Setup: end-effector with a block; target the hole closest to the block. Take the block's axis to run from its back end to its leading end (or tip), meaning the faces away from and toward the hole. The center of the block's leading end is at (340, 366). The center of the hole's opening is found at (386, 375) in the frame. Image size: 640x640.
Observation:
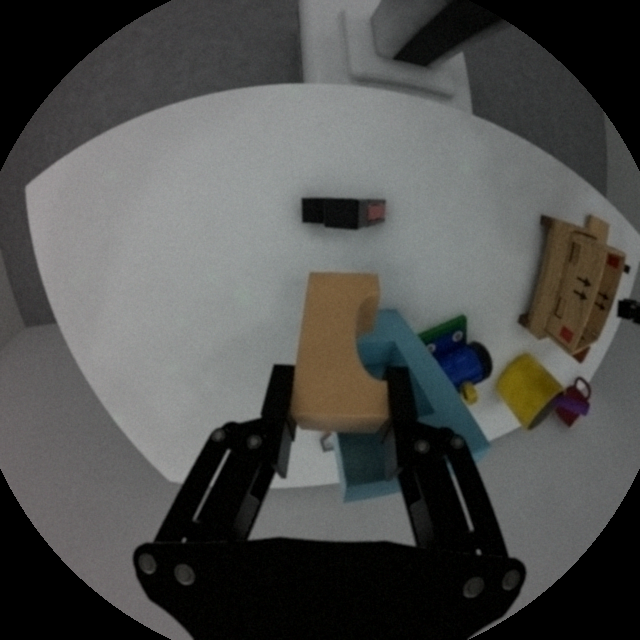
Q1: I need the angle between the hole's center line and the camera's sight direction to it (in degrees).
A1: 48

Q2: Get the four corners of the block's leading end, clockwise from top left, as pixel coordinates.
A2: (314, 312), (371, 314), (374, 433), (300, 430)

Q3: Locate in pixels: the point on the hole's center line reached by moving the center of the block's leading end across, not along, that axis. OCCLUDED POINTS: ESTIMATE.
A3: (391, 351)

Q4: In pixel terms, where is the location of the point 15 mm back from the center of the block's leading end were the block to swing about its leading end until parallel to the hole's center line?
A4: (342, 338)

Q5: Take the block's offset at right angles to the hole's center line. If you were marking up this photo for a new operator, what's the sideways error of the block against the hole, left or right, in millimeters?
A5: Left, 22.5 mm

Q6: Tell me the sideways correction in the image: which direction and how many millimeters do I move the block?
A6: Right, 22.5 mm

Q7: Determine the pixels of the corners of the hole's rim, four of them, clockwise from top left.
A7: (348, 345), (394, 340), (435, 413), (374, 425)

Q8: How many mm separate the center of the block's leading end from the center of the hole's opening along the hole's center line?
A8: 15.6 mm

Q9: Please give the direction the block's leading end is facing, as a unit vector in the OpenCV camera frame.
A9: [0.06, 0.59, 0.81]

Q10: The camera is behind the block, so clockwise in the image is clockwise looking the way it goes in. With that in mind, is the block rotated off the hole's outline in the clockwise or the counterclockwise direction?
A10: It's rotated off in the clockwise direction.

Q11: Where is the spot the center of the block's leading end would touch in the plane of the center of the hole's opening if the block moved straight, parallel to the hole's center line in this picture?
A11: (339, 390)

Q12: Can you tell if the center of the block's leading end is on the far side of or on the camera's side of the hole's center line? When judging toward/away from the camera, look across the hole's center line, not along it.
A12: camera's side

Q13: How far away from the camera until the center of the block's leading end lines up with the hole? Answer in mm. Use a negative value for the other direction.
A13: 15.0

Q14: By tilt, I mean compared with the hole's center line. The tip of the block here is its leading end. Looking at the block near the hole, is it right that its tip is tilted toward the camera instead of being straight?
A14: No

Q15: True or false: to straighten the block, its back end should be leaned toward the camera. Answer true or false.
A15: false
